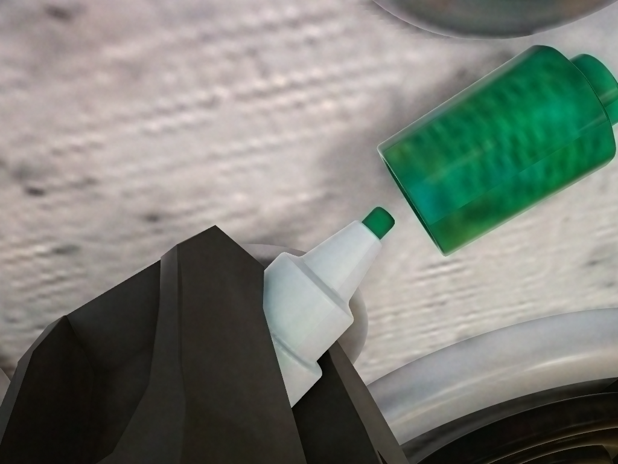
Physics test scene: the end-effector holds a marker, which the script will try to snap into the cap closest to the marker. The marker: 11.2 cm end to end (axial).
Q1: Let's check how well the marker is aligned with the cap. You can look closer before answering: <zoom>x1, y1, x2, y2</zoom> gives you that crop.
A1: <zoom>160, 70, 450, 360</zoom>
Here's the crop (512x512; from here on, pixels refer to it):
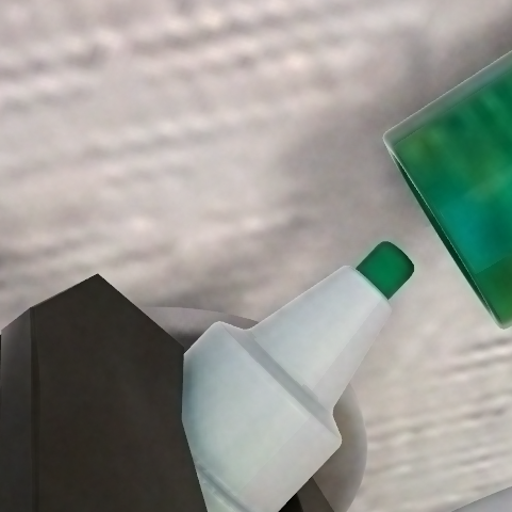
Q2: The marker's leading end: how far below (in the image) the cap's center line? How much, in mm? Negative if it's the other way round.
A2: -0.3
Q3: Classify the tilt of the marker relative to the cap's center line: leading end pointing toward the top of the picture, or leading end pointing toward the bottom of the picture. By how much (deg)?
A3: 15 deg up
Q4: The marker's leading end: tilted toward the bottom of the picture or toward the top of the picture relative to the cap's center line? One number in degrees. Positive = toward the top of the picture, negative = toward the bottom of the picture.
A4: 15
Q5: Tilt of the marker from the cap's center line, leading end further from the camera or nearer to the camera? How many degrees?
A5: 9 deg further
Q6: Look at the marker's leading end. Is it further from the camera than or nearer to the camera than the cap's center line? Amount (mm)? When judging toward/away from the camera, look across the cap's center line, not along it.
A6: Can't tell exactly from this view: probably between 1.0 mm further and 12.0 mm further. A closer look or another angle would help.
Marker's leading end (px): (401, 253)
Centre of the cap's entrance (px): (440, 233)
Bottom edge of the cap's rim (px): (490, 314)
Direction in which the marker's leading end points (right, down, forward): [0.69, -0.72, 0.02]
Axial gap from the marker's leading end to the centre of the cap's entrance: 3.2 mm
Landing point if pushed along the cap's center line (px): (437, 231)
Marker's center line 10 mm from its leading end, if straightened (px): (293, 319)
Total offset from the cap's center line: 2.5 mm
